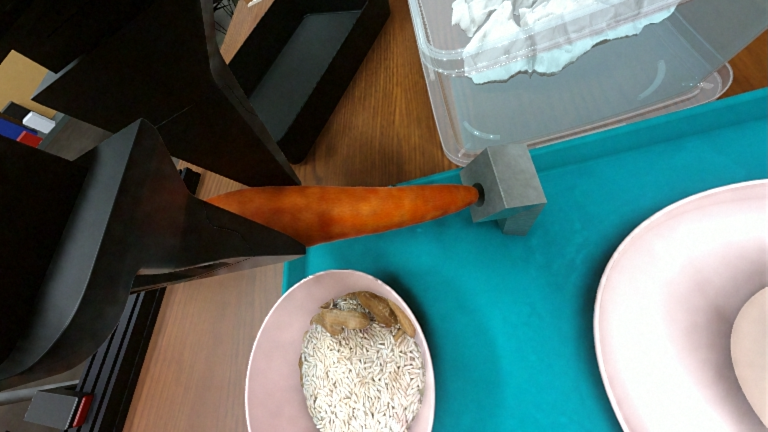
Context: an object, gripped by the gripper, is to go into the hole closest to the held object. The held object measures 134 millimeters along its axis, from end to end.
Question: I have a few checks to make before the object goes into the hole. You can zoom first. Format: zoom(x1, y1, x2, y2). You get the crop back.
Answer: zoom(420, 150, 530, 260)
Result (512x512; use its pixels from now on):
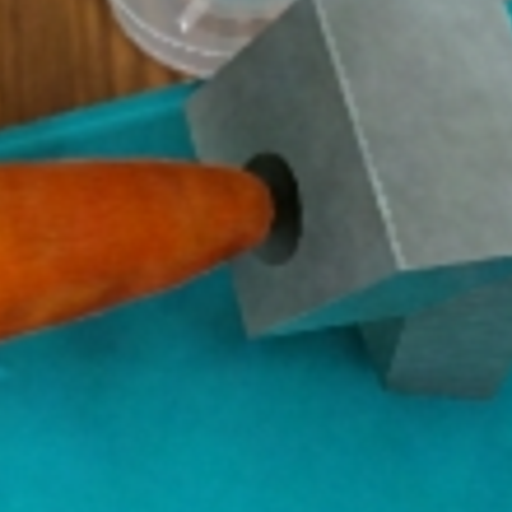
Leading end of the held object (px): [268, 207]
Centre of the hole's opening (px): [268, 209]
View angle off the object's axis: 55°
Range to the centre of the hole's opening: 14.5 cm
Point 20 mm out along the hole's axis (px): [116, 228]
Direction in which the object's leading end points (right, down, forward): [0.96, -0.13, 0.23]
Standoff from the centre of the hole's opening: 3.8 mm
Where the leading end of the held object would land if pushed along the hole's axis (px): [297, 204]
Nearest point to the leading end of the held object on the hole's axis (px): [240, 213]
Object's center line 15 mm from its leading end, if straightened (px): [149, 222]

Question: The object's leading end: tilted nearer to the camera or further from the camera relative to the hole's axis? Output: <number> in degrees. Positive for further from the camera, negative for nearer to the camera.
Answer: 0

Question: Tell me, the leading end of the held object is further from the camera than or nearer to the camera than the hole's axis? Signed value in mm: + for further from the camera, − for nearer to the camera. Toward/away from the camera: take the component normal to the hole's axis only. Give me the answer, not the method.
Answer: -5.5
